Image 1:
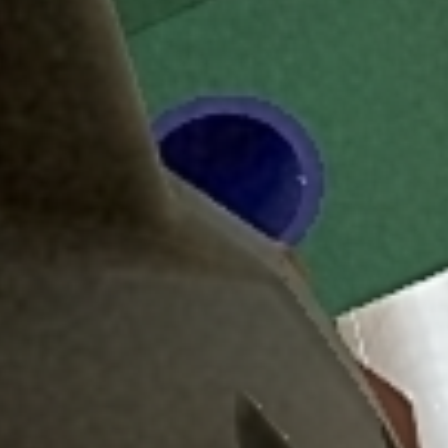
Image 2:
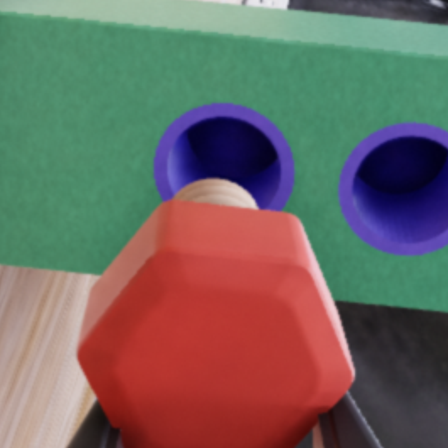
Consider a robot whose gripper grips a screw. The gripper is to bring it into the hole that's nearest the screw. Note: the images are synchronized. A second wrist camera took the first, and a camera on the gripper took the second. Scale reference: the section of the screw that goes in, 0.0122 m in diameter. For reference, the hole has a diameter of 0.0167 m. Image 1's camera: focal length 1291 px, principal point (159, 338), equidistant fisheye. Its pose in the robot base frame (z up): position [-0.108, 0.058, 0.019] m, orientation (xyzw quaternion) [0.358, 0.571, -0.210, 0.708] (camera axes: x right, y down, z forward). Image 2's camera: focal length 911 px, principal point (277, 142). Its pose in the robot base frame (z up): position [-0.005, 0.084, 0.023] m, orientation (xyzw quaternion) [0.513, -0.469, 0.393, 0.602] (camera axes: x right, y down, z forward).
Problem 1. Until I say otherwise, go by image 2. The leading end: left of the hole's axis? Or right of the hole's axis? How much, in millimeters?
0.4 mm right

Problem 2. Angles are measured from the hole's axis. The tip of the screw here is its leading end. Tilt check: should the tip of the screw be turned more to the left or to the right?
right

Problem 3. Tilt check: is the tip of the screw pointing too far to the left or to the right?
left
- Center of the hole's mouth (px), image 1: (221, 189)
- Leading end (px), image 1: (241, 285)
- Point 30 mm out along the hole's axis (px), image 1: (263, 354)
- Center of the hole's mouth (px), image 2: (224, 171)
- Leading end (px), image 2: (212, 220)
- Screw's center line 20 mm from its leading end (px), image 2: (215, 297)
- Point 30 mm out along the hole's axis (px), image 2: (197, 257)
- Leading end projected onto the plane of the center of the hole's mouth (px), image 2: (226, 171)
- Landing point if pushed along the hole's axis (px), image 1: (217, 191)
